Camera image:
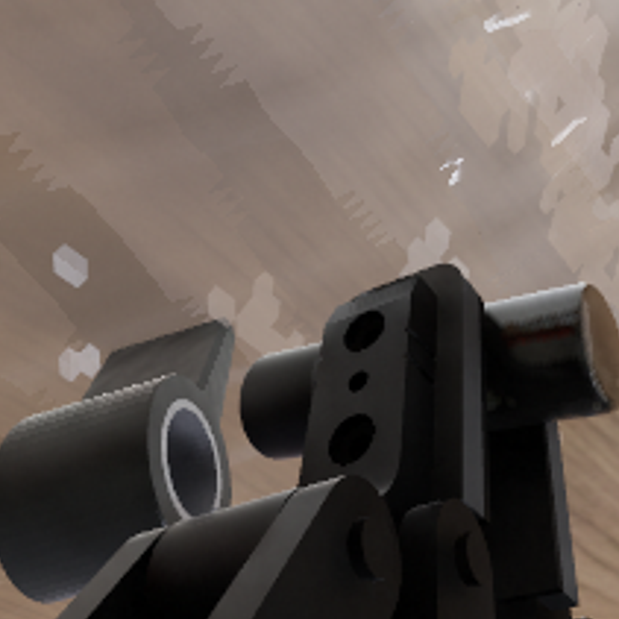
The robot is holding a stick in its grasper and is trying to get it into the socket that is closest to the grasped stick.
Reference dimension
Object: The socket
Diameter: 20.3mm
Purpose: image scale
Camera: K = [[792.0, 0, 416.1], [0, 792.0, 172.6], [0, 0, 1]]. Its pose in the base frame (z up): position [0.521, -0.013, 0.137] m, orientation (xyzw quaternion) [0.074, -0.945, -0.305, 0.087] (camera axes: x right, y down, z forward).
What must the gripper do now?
Tilt the stick's rear end 5 deg up in the image and 22 deg away from the camera, pivoting on its leading end. Move the stick 5.5 mm down in the image and 8.6 mm away from the camera. Then slide it straight in.
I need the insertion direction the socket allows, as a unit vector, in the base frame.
[0.88, 0.47, 0.00]
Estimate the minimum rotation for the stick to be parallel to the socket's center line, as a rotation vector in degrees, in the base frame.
[9, -16, -14]
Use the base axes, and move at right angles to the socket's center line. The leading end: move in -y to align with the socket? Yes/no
No
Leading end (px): [272, 406]
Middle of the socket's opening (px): [193, 462]
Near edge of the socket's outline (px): [168, 471]
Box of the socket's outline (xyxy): [166, 408, 217, 520]
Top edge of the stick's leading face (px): [264, 355]
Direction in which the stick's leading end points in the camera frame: [-0.84, 0.28, 0.46]
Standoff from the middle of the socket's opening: 20.2 mm
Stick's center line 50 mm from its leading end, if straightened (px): [545, 325]
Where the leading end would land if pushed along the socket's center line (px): [166, 438]
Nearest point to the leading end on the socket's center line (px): [294, 433]
